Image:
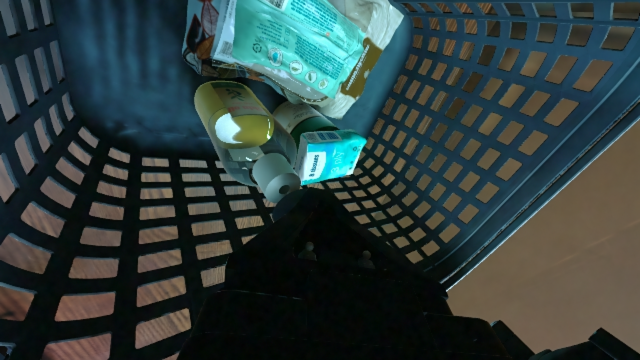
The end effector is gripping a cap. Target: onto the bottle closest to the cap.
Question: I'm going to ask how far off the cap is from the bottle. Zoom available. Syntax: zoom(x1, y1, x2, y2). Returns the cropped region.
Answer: zoom(240, 130, 340, 230)
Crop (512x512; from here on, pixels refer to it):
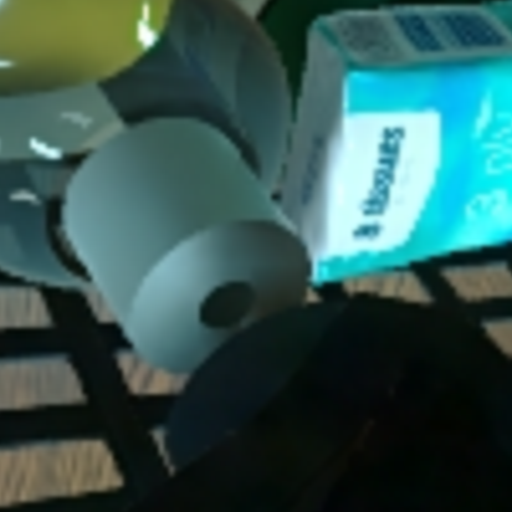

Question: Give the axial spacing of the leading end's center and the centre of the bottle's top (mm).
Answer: 14 mm

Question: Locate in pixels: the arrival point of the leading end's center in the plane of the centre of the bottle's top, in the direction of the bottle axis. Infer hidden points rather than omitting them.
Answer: (236,328)

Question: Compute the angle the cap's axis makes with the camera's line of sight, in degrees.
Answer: 54 degrees

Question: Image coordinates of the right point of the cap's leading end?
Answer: (387,329)

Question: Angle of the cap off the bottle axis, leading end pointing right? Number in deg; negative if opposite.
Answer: 0

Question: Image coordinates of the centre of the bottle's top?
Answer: (227,304)

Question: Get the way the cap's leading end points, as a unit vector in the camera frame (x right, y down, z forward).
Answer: [-0.52, -0.59, 0.62]

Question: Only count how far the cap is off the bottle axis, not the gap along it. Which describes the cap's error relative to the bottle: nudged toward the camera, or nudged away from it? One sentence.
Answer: It's nudged away from the camera.

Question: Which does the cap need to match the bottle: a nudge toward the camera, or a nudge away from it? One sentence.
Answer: It needs a nudge toward the camera.

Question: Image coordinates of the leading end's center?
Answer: (283,400)
